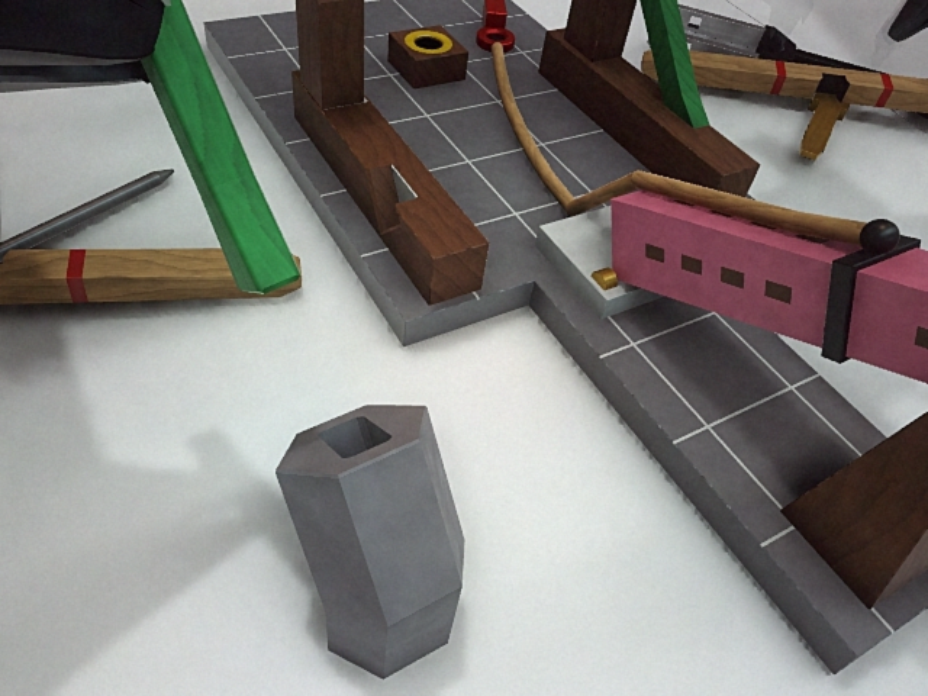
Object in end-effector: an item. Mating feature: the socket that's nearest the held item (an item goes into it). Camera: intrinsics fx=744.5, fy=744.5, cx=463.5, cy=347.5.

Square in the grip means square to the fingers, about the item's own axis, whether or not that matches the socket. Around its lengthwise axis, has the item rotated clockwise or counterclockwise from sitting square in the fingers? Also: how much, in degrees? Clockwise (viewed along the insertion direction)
counterclockwise, 1°
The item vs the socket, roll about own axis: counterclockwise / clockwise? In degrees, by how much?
counterclockwise, 3°
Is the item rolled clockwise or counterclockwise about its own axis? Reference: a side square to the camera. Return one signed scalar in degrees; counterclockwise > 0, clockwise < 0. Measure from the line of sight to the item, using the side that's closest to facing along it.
13
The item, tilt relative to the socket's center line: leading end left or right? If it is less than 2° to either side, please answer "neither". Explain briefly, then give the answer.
Leading end at (270, 286)
30 mm back along its center line: (197, 116)
If it were straight, that would be at (212, 111)
The difference has a component of 15.6 px left
At about 6.29 px/mm, that's 15.6 / 6.29 = 2.5 mm
Its tail end leans asin(2.5 / 30) = 5° that way, so its leading end points right
=> right
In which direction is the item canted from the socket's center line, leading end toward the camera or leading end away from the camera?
toward
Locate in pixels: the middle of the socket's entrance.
(353, 436)
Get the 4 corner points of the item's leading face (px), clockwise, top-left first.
(238, 293), (279, 277), (304, 277), (260, 296)
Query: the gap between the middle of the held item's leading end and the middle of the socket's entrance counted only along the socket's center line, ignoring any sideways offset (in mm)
31.9 mm
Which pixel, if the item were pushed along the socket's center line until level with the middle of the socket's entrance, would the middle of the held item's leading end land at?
(324, 447)
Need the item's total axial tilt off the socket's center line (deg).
5°
